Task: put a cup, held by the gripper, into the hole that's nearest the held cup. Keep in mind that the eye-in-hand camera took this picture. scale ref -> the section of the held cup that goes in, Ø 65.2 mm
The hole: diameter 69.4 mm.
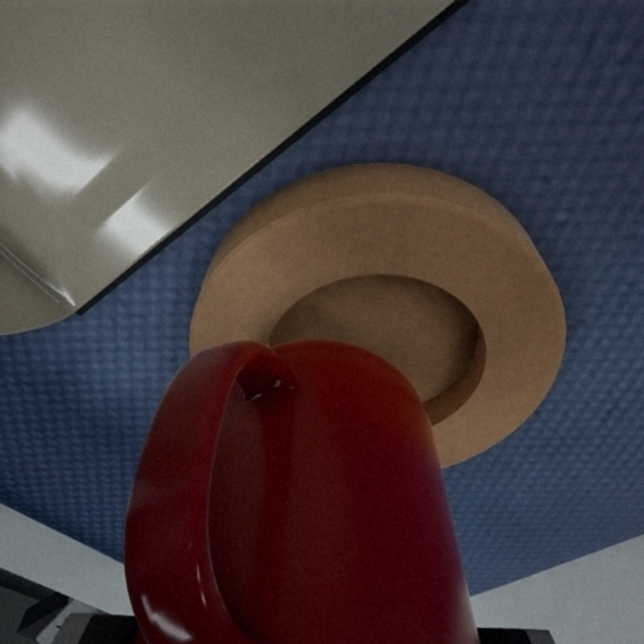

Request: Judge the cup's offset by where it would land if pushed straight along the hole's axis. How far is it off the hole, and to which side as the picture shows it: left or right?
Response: 17.8 mm to the left
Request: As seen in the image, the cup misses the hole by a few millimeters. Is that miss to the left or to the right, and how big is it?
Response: To the left, 17.8 mm
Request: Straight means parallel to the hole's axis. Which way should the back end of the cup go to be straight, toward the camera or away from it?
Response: Away from the camera, by 2°.
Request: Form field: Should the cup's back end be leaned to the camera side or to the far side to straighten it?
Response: The back end should be leaned 2° to the far side.
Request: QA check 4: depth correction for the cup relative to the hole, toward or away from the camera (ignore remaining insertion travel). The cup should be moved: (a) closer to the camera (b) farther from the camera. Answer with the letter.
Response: a
